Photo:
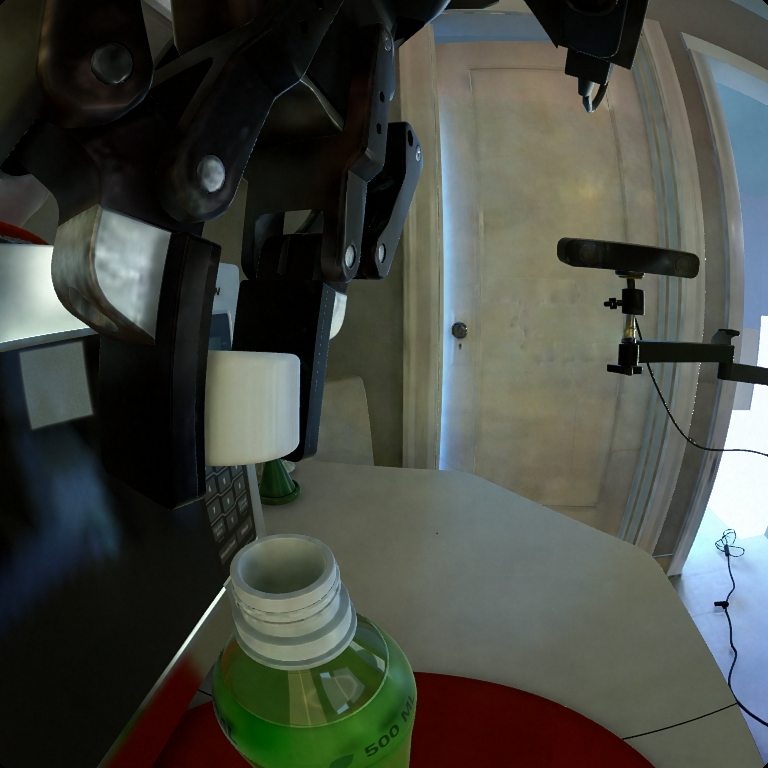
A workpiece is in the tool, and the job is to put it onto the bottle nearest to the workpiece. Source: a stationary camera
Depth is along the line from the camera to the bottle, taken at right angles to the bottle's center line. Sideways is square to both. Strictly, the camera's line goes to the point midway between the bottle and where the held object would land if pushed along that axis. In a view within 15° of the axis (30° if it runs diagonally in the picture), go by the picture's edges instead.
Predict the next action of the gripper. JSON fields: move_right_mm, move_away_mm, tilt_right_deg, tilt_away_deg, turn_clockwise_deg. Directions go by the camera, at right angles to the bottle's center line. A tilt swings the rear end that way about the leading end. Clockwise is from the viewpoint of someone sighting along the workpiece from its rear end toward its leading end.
{"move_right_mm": 8.2, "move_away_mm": 2.9, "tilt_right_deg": -7, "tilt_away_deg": -7, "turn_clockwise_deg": 0}
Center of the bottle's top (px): [281, 562]
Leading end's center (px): [220, 445]
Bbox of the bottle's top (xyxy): [229, 532, 335, 599]
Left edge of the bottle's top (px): [229, 571]
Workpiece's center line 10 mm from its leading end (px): [219, 392]
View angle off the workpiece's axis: 77°
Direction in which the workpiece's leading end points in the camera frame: [-0.04, 1.00, 0.05]
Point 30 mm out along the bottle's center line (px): [262, 444]
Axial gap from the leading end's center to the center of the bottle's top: 32 mm
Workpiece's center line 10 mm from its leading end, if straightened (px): [213, 393]
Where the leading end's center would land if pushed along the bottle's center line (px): [248, 576]
